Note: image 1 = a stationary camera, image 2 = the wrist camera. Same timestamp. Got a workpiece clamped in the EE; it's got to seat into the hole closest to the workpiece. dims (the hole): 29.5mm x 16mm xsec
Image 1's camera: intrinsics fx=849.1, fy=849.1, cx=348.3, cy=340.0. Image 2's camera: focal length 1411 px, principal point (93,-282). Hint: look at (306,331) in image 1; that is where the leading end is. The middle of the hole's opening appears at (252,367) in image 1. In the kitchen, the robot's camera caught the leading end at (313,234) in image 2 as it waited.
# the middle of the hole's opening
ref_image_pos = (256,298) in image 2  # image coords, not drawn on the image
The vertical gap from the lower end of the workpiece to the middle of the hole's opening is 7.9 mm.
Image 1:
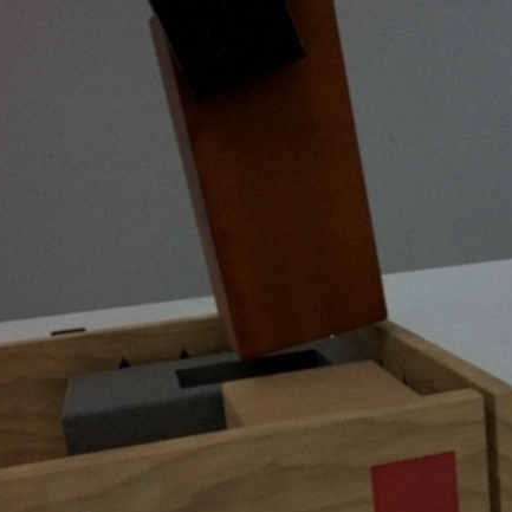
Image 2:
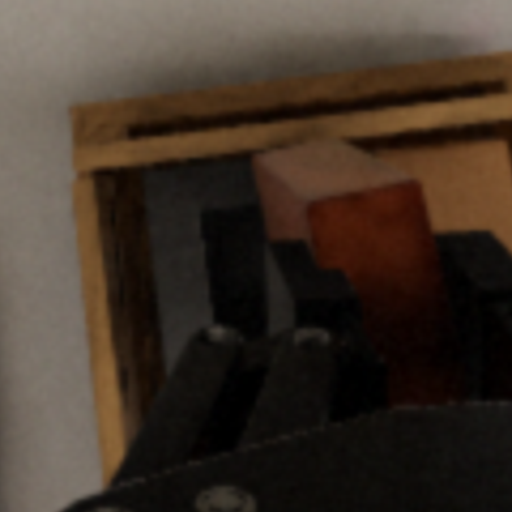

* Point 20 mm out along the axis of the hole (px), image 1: (240,267)
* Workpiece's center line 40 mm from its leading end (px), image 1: (261,114)
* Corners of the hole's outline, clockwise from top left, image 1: (174,369), (315,348), (334,365), (180,389)
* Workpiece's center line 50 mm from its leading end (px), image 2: (375,295)
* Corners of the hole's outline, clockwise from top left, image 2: (196,211), (290,200), (318,388), (221,400)
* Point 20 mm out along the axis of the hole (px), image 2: (260,310)
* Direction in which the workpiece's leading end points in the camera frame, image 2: [-0.01, 0.20, 0.98]
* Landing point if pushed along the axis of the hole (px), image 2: (310,231)
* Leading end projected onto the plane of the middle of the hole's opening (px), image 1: (310,372)

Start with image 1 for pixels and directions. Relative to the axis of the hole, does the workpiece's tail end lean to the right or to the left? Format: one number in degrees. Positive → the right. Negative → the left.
-6

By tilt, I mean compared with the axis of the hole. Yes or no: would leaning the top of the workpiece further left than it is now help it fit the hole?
no

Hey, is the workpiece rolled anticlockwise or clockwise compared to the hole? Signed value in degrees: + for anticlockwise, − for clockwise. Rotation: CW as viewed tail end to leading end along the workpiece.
4

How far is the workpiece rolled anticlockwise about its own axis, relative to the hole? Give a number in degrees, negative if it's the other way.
4

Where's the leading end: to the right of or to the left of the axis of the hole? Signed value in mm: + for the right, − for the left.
11.0

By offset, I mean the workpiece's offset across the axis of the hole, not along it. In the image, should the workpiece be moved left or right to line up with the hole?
Left

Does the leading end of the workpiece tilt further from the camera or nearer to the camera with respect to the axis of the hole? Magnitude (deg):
Further, 5°

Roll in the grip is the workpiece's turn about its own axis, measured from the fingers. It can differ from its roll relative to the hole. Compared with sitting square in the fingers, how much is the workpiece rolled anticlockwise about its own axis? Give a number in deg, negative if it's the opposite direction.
9

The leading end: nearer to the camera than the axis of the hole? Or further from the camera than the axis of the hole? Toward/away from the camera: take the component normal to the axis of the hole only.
Nearer

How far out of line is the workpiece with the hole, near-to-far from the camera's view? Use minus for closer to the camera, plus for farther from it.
-8.9 mm
